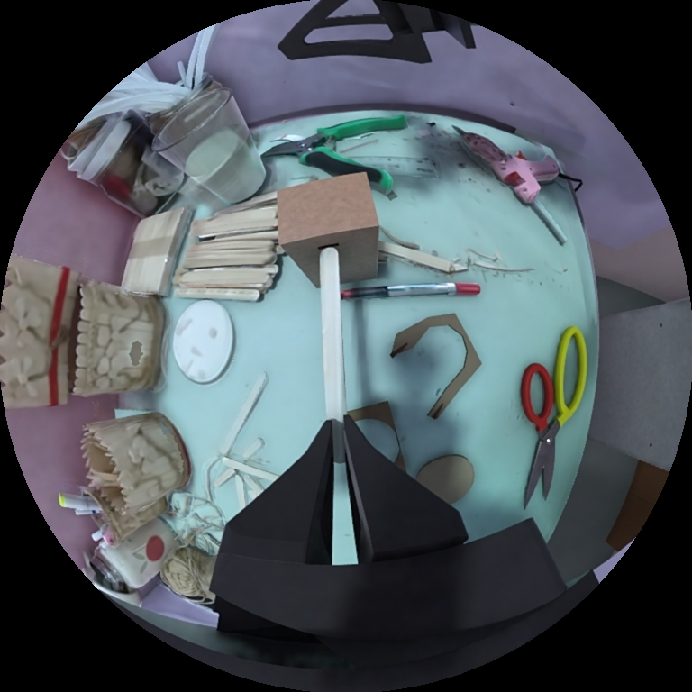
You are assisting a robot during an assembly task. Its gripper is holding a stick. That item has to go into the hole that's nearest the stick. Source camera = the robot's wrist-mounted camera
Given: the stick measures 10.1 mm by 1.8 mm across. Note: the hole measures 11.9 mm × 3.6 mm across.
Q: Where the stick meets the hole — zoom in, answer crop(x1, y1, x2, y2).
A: crop(280, 220, 380, 320)
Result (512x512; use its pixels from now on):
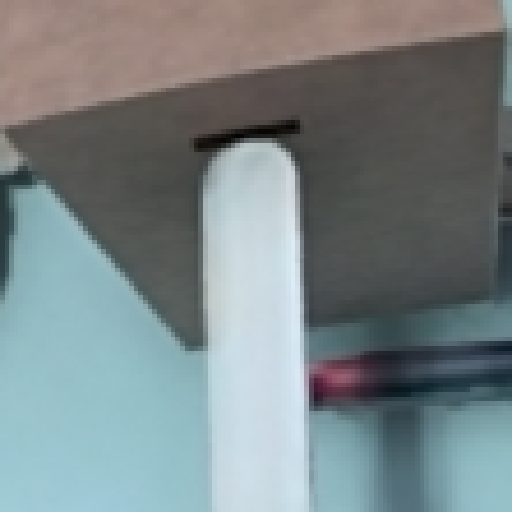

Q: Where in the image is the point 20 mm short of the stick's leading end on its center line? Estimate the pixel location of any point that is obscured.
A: [254, 312]

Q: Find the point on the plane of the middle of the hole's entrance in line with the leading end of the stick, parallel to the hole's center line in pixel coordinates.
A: [247, 136]

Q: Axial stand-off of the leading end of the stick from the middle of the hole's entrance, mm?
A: 1.1 mm

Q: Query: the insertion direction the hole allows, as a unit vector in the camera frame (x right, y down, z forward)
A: [-0.14, -0.99, 0.05]

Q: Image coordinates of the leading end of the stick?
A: [248, 145]

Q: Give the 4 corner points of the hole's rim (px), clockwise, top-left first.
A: [188, 139], [298, 118], [302, 132], [195, 153]

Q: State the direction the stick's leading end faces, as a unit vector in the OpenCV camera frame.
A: [-0.06, -0.99, 0.13]

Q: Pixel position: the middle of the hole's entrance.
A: [245, 135]

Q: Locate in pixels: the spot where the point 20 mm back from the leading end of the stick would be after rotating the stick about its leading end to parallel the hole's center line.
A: [272, 316]

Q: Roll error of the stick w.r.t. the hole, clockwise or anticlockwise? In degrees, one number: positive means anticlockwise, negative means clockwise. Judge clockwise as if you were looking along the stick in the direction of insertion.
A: 6

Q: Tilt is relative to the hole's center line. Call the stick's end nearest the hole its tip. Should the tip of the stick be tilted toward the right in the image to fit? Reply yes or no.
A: no

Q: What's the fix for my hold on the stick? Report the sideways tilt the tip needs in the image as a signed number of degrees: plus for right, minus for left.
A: -5°

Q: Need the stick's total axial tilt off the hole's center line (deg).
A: 7
